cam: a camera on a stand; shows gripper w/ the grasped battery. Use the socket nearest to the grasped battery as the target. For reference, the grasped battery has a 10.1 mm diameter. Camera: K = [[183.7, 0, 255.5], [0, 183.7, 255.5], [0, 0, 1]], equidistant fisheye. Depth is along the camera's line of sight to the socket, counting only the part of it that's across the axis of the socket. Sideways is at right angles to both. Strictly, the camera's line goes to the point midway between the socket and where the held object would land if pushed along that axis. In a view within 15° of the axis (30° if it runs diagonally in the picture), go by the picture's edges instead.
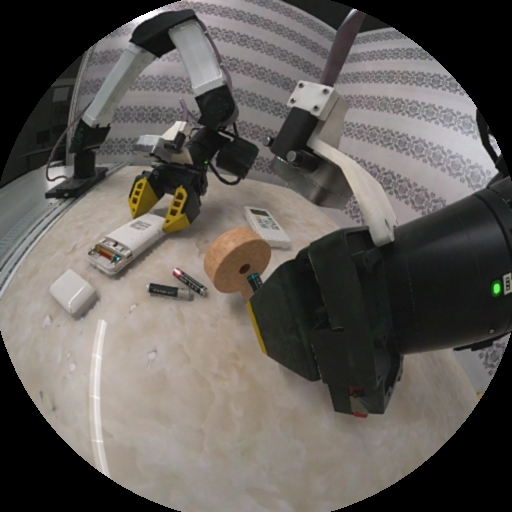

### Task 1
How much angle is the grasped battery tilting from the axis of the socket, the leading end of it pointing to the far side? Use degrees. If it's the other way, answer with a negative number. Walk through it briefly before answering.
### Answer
If it were straight, the grasped battery would be seen about 60° from end-on
It's seen about 79° from end-on
Its rear end leans 79 - 60 = 19° to the far side, so its leading end points to the near side
Answer: -19
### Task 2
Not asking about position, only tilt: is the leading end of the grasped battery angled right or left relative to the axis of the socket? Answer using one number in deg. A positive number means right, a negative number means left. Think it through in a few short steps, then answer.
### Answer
Leading end at (252,274)
10 mm back along its center line: (257,286)
If it were straight, that would be at (259,283)
The difference has a component of 3.9 px left
At about 1.3 px/mm, that's 3.9 / 1.3 = 3.0 mm
Its rear end leans asin(3.0 / 10) = 17° that way, so its leading end points right
Answer: +17
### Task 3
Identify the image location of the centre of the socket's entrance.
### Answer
(244,268)
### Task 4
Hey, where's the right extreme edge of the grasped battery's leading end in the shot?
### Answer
(257,272)
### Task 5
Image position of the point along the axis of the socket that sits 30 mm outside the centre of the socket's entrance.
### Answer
(268,295)
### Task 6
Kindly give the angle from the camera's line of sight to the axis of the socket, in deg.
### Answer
57 degrees
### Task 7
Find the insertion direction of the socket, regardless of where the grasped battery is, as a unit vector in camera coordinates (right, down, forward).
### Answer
[-0.59, -0.59, 0.55]
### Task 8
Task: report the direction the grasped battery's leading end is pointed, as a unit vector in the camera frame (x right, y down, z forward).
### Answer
[-0.41, -0.87, 0.26]
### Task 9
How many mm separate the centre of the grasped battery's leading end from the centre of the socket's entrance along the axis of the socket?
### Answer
7.0 mm
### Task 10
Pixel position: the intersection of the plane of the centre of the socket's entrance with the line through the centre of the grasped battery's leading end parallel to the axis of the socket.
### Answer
(247,269)
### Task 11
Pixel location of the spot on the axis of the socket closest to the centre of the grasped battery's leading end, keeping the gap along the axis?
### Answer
(249,274)
